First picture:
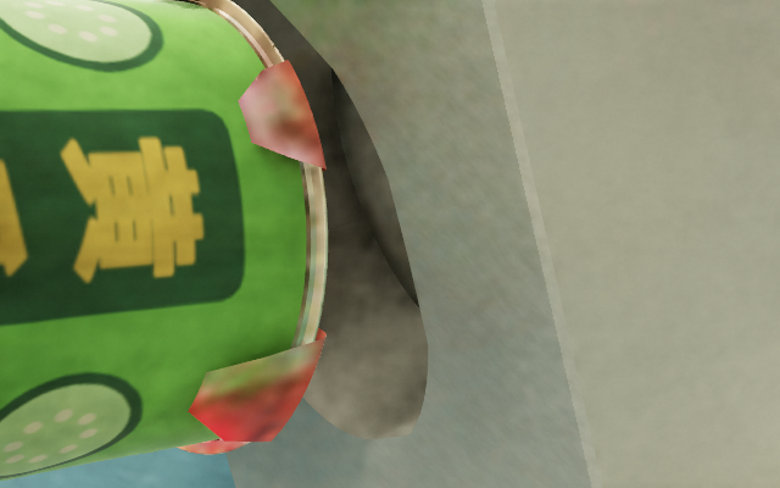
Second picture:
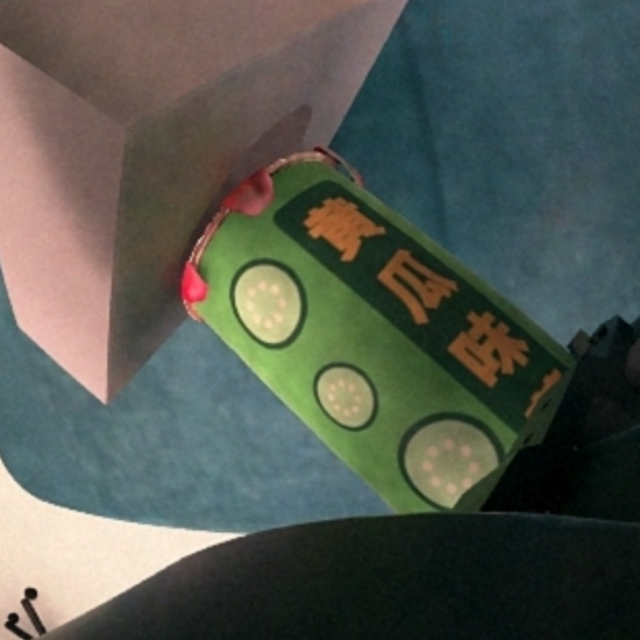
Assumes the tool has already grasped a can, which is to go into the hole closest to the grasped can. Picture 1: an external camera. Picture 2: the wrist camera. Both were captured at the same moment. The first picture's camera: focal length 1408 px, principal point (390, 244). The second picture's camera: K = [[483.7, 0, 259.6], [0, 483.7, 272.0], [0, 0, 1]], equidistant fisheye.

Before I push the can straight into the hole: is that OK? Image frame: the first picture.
Not yet. Tilt the can's back end 13 degrees toward the bottom of the picture and 16 degrees away from the viewer, pivoting on its leading end. Move the can 5.0 mm toward the bottom of the picture and 5.8 mm toward the viewer. Then push it straight in.
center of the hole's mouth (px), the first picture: (292, 222)
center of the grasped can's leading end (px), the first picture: (190, 223)
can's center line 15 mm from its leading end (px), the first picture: (100, 229)
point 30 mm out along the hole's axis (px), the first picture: (104, 292)
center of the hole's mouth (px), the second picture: (248, 197)
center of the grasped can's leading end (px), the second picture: (268, 239)
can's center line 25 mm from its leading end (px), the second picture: (323, 287)
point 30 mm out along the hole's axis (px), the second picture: (323, 252)
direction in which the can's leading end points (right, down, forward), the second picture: [-0.66, -0.61, 0.43]
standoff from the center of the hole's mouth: 12.9 mm
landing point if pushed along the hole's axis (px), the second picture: (236, 216)
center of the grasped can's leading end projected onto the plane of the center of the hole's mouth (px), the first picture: (267, 196)
